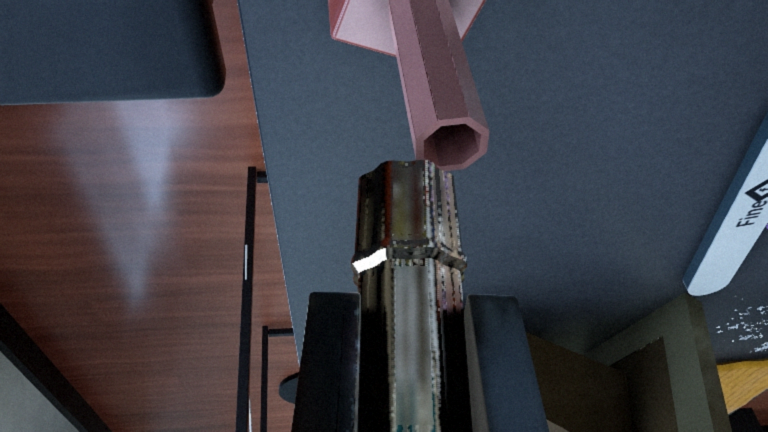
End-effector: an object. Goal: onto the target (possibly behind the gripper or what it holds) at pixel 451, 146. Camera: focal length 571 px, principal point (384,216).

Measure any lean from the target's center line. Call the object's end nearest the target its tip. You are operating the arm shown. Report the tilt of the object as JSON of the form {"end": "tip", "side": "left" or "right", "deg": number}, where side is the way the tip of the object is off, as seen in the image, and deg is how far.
{"end": "tip", "side": "right", "deg": 7}

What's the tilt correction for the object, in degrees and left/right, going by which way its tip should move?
7° left

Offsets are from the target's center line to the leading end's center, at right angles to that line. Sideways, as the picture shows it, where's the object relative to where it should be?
Too far left

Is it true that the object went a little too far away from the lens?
Yes

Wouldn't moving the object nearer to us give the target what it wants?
Yes

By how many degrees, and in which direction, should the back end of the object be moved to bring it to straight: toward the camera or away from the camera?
6°, toward the camera
